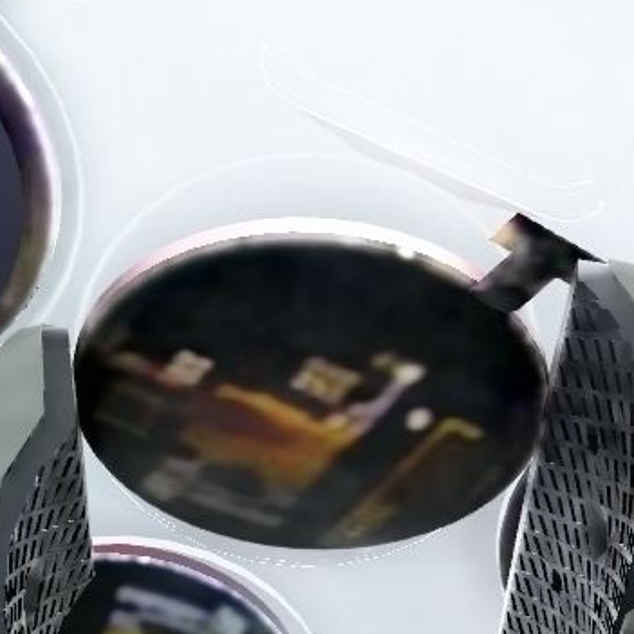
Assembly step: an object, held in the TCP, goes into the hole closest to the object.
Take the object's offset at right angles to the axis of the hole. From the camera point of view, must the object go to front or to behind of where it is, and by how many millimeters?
To behind, 3 mm
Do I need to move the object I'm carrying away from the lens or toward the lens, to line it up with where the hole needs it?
I need to move it away from the lens.
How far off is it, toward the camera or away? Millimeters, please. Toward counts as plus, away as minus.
+3 mm
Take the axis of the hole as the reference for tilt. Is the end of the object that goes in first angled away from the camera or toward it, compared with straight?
toward
